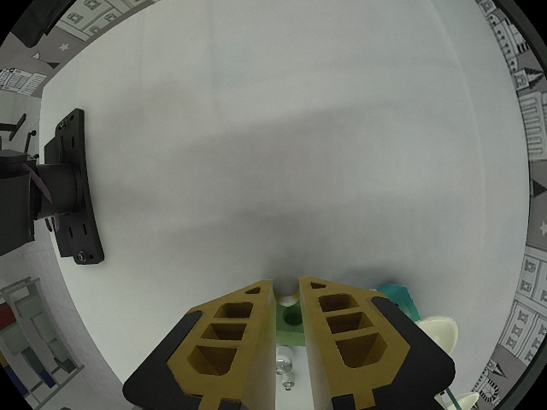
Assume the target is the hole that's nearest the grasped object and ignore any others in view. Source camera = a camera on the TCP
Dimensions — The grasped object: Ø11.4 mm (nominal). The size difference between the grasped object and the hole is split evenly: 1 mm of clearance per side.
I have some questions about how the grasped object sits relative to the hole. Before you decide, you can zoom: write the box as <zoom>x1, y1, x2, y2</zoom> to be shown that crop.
<zoom>230, 250, 340, 360</zoom>
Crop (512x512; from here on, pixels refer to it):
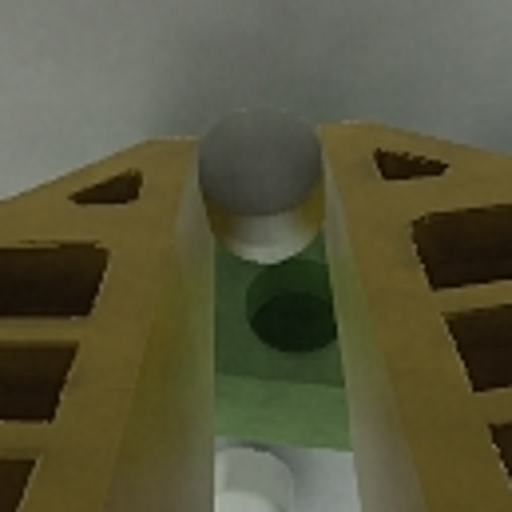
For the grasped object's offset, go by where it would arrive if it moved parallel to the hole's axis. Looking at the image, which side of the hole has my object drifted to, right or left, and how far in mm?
Left, 3.2 mm
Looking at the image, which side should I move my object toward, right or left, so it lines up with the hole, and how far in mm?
Right, 3.2 mm
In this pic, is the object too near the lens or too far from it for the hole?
Too near
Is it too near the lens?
Yes
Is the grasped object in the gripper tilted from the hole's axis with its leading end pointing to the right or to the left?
Right
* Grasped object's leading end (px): (270,244)
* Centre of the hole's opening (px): (297,304)
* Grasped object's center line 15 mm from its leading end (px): (262,179)
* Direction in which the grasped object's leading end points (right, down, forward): [0.11, 0.76, 0.64]
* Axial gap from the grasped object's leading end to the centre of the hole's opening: 25.7 mm
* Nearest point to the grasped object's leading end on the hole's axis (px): (302,211)
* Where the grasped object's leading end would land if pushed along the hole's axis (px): (271,333)
